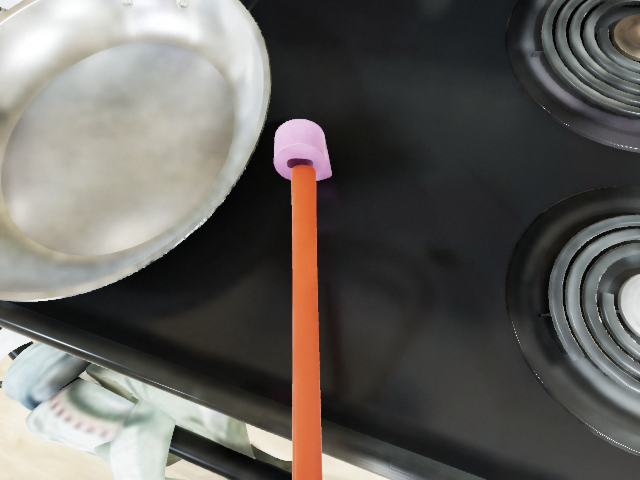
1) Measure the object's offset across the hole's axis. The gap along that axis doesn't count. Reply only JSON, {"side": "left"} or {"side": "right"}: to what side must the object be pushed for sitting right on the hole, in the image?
{"side": "left"}
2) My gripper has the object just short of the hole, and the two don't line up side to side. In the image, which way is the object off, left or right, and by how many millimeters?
Right, 2.2 mm
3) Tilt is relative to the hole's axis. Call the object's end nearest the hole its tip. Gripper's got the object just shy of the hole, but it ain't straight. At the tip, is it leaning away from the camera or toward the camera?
Toward
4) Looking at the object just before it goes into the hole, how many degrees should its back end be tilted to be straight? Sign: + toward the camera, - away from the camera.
+3°
